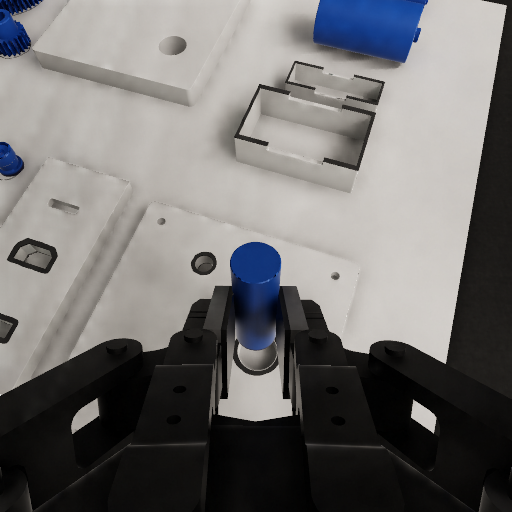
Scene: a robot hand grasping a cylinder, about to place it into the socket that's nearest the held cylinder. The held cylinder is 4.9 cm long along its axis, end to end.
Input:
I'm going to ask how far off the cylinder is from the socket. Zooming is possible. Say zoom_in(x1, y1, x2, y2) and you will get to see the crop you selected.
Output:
zoom_in(200, 240, 350, 390)
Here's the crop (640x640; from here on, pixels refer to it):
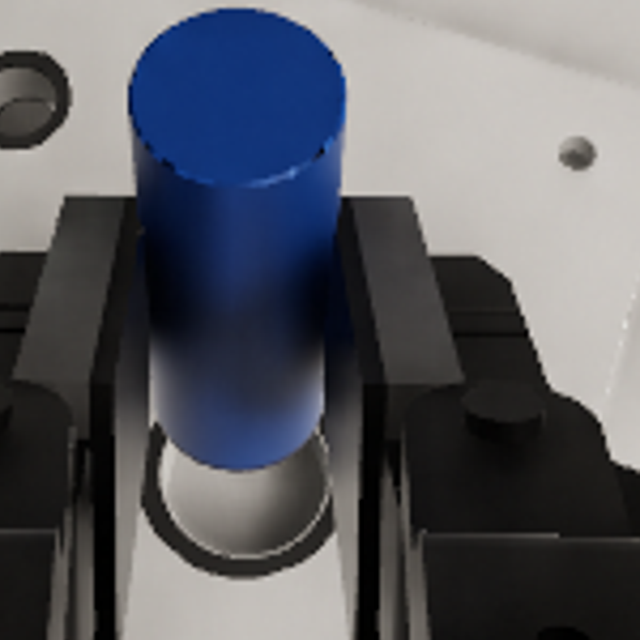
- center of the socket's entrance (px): (245, 472)
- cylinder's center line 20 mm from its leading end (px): (238, 289)
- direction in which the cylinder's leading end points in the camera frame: [0.00, 0.58, 0.81]
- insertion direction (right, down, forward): [0.01, 0.43, 0.90]

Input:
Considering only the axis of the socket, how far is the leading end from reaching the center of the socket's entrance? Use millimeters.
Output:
Hard to tell when looking along the axis: probably 14 to 35 mm. A side view would help.
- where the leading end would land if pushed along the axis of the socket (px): (241, 451)

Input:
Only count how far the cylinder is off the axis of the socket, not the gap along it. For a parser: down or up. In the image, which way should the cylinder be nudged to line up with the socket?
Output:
down

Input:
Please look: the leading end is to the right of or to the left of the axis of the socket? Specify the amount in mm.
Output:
0.4 mm left

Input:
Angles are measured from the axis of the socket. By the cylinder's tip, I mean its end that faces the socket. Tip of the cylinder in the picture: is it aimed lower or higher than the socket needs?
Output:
lower

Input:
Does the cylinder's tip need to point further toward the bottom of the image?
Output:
No
